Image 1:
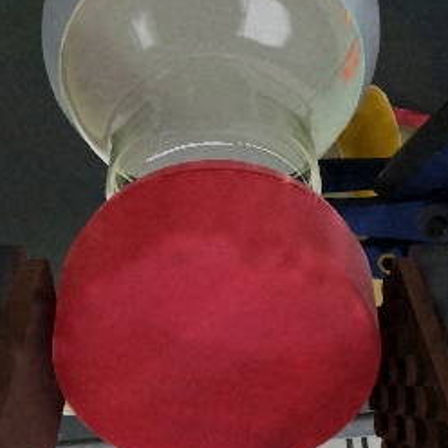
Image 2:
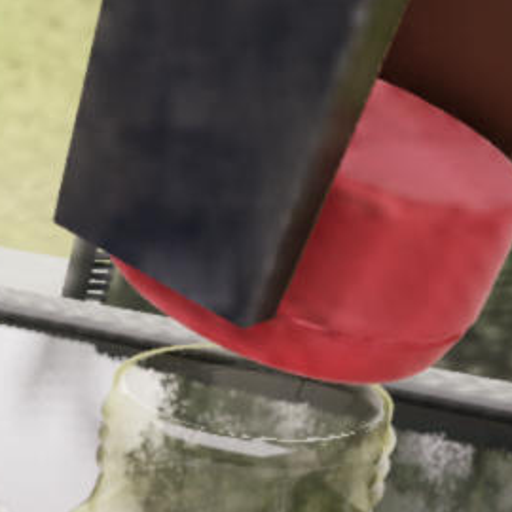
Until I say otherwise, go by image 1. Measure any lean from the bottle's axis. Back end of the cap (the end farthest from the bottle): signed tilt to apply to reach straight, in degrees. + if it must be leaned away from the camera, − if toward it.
18°
